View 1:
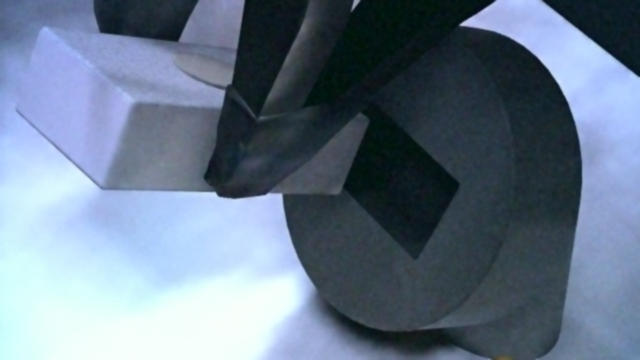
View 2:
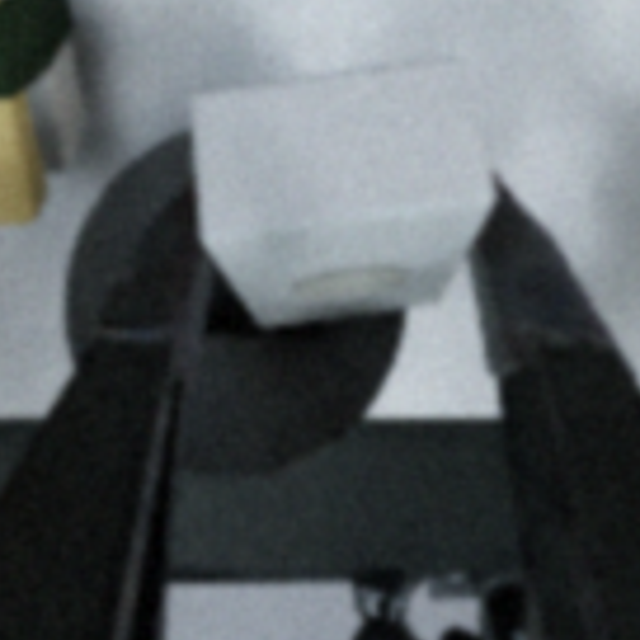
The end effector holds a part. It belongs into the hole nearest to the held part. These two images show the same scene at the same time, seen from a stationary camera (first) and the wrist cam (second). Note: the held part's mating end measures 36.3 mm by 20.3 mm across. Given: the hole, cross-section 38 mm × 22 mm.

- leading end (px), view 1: [308, 122]
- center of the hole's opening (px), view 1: [388, 174]
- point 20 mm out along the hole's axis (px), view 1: [328, 172]
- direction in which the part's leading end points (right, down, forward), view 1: [0.70, 0.02, 0.71]
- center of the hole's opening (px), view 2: [234, 279]
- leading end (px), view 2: [342, 264]
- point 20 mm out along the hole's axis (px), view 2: [221, 257]
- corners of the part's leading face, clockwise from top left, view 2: [248, 227], [421, 203], [441, 303], [258, 329]
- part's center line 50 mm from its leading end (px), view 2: [339, 189]
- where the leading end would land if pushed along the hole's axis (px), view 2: [342, 271]
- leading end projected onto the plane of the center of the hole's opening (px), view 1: [329, 124]
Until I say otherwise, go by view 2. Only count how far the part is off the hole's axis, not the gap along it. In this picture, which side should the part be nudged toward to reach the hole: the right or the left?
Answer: It should be nudged toward the left.
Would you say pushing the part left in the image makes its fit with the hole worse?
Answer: No
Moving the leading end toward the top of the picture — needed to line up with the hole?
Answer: no
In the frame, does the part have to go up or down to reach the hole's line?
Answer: It has to go down in the frame.
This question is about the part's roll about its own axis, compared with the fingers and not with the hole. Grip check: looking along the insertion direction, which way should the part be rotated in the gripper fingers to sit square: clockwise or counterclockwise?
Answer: Clockwise
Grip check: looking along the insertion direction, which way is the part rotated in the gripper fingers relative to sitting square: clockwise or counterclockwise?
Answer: Counterclockwise
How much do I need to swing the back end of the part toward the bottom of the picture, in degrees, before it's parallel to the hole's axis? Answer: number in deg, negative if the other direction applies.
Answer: 0
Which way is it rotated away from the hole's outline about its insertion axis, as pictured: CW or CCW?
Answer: CCW
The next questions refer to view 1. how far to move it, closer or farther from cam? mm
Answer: closer, 19.9 mm
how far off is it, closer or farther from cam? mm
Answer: farther, 19.9 mm
